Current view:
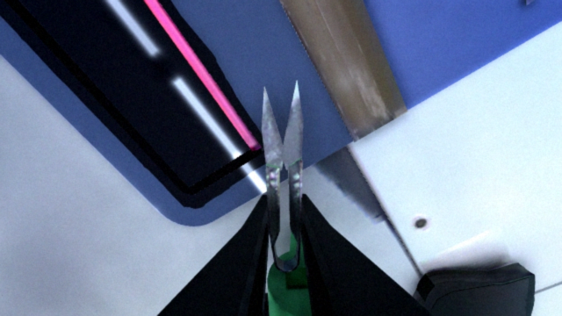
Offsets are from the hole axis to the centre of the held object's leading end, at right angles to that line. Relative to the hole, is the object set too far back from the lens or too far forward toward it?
Too far back from the lens, 4.5 mm.

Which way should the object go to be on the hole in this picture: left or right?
right

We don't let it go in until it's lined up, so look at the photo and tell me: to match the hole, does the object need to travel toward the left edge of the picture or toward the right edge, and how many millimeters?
Toward the right edge, 10.5 mm
